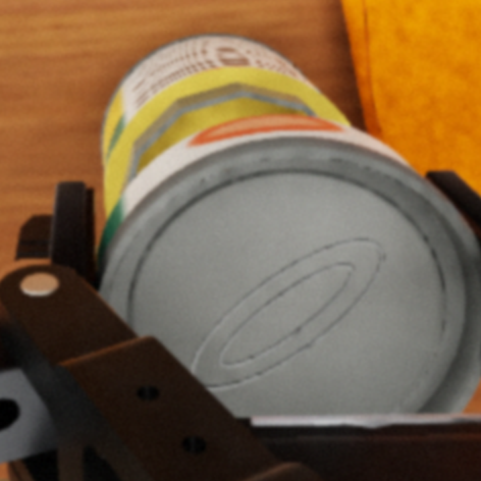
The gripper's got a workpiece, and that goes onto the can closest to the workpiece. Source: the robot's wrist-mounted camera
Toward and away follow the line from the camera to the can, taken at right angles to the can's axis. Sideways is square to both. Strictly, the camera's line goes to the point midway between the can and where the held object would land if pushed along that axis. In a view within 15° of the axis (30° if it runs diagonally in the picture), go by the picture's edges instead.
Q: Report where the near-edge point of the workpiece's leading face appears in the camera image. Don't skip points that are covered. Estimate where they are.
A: (203, 129)
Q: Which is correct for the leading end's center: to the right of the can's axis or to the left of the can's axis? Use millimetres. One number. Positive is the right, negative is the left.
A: -0.5
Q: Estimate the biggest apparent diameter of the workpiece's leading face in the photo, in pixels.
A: 362 px
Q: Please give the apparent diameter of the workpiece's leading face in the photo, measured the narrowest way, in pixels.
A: 321 px
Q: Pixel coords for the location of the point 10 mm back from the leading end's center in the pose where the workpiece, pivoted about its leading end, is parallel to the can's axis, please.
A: (285, 312)
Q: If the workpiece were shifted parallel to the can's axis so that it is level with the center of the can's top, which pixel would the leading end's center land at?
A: (232, 191)
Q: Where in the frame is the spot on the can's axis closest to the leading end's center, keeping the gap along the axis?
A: (287, 308)
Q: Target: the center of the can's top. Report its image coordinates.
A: (243, 210)
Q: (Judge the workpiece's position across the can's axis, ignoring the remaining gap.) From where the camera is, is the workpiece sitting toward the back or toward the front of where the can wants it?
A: front
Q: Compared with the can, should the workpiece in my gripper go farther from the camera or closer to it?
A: It should go farther from the camera.
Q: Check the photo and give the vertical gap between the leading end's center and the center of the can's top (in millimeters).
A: 44.7 mm
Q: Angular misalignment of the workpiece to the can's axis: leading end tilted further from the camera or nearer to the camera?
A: Nearer
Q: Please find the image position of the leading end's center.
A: (273, 283)
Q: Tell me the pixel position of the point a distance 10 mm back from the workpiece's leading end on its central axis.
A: (285, 317)
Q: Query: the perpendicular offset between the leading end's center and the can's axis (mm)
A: 5.2 mm
